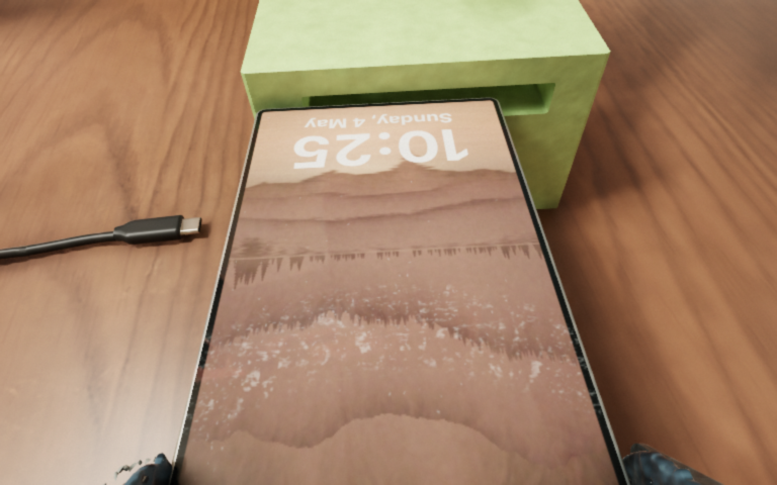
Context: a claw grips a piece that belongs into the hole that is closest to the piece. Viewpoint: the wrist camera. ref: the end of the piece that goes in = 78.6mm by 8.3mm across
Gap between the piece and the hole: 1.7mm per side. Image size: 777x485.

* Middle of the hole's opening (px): [428, 105]
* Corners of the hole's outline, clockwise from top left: [300, 96], [556, 82], [548, 113], [306, 126]
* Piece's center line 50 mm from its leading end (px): [382, 221]
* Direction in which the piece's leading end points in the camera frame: [-0.03, -0.75, 0.66]
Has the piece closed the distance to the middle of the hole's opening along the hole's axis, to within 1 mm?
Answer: Yes
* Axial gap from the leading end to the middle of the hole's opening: 1 mm
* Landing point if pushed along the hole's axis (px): [379, 110]
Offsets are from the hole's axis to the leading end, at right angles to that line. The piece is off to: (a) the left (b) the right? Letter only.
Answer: a
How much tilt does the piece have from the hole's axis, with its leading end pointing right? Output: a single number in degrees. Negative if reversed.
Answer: 1
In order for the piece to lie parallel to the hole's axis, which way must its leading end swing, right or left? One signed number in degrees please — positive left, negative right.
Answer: 1
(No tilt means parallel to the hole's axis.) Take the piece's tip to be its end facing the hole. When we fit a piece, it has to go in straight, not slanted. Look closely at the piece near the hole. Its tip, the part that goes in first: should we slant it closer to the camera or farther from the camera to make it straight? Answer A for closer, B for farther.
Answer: A
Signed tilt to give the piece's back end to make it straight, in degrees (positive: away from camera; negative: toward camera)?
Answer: +2°
